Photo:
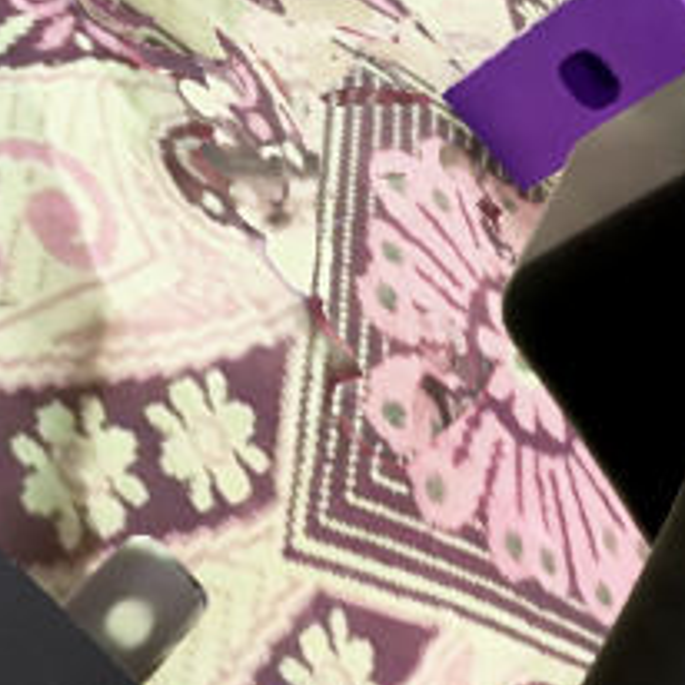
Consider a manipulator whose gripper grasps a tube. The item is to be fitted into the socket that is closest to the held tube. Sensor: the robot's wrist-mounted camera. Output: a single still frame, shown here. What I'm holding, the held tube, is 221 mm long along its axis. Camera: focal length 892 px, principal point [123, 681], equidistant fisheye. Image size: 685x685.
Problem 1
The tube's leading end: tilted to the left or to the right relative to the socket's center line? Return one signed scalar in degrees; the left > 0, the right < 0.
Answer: -6

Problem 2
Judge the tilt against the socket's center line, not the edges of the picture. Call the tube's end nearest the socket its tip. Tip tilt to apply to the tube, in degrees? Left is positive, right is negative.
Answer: +6°

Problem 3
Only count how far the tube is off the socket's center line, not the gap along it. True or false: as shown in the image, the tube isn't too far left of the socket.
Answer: False

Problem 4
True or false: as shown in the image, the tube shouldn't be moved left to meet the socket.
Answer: True

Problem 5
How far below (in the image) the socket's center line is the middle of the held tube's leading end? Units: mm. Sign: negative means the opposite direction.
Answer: 12.3

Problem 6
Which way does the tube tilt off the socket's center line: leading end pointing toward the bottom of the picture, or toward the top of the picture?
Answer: up
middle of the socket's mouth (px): [589, 80]
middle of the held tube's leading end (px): [172, 568]
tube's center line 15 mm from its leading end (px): [115, 630]
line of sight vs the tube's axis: 73°
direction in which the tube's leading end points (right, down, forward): [0.66, -0.73, 0.16]

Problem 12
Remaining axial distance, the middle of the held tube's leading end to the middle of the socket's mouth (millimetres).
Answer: Unclear at this size: roughly 218 to 251 mm. A closer look would help.
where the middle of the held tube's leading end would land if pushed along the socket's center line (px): [555, 98]
